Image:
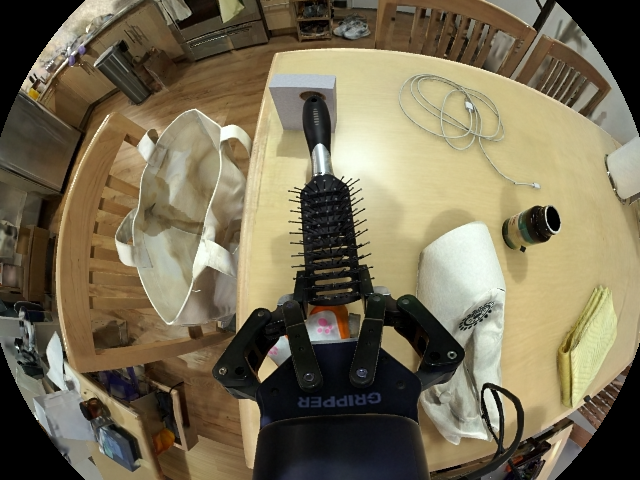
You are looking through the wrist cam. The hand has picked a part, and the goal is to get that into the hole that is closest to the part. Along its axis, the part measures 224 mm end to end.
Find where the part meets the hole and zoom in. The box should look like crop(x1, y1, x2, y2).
crop(250, 60, 350, 160)
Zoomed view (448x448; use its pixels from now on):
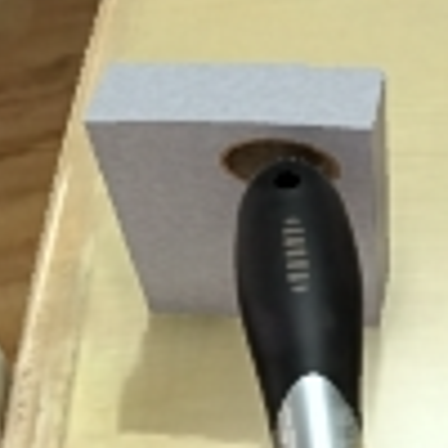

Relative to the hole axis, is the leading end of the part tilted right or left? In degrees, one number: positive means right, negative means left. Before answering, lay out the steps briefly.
Leading end at (284, 163)
50 mm back along its center line: (304, 305)
If it were straight, that would be at (245, 307)
The difference has a component of 56.2 px right
At about 4.29 px/mm, that's 56.2 / 4.29 = 13.1 mm
Its back end leans asin(13.1 / 50) = 15° that way, so its leading end points left
Final answer: -15

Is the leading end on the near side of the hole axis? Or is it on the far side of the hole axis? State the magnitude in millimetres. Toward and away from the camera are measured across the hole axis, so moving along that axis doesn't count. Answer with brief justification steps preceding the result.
Leading end at (284, 163), hole at (279, 165)
Gap along the axis ≈ 3.8 mm
Pushed straight in, it lands at (287, 153)
Its miss has a component of 12.9 px to the near side
Scale that way ≈ 2.53 px/mm
Offset = 12.9 / 2.53 = 5.1 mm
Final answer: near side, 5.1 mm

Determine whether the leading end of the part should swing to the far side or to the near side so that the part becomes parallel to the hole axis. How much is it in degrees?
near side, 5°

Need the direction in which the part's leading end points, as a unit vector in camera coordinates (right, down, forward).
[-0.11, -0.98, 0.19]
